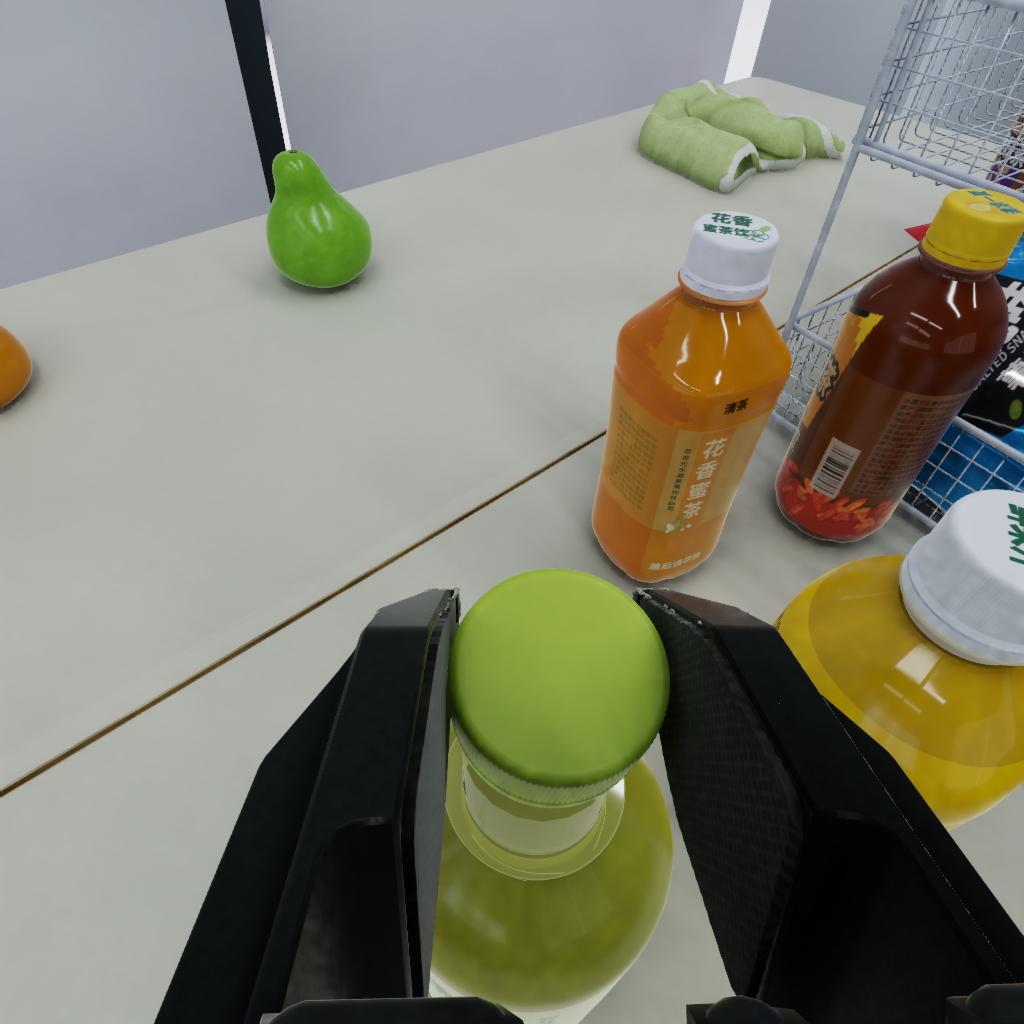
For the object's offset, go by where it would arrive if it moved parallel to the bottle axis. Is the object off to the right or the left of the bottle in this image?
The right

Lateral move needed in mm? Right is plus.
-0.6 mm

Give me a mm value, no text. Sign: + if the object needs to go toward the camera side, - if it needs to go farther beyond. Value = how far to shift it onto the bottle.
3.2

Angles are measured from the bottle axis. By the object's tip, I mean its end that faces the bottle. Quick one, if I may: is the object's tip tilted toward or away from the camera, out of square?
Away

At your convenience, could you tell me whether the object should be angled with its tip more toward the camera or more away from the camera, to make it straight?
Toward

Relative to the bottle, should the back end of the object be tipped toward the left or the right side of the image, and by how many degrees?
Toward the left side, 2.1 degrees

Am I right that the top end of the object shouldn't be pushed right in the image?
Yes
